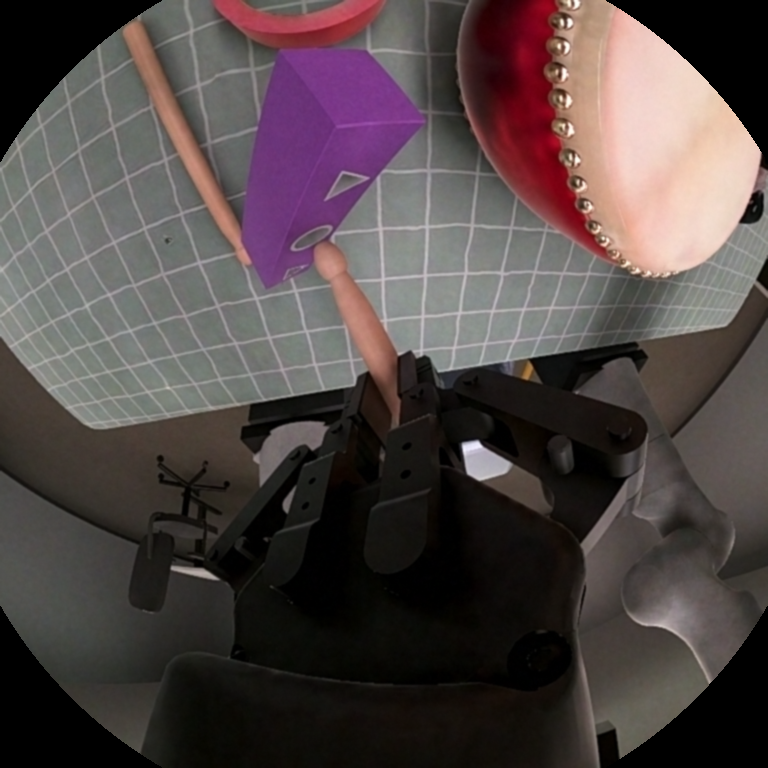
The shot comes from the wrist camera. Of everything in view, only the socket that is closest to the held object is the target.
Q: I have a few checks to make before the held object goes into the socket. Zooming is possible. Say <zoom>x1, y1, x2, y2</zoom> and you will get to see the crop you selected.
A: <zoom>230, 160, 380, 310</zoom>
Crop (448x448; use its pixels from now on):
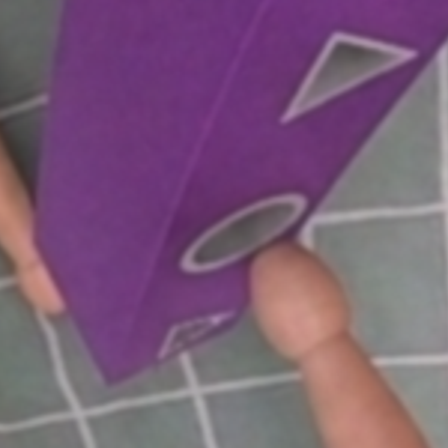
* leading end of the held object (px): [270, 247]
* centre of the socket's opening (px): [243, 233]
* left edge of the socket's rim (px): [193, 262]
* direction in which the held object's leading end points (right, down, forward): [-0.46, -0.88, -0.14]
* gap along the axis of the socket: 4 mm
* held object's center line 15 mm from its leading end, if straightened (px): [314, 326]
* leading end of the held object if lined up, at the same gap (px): [256, 255]
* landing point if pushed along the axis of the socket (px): [258, 225]
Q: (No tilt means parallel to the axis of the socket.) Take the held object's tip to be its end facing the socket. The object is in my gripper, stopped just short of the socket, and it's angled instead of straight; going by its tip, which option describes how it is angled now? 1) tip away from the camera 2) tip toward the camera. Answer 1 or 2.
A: 1
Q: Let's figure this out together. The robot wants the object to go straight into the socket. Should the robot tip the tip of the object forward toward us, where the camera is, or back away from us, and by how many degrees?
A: Forward toward us, 5.2 degrees.
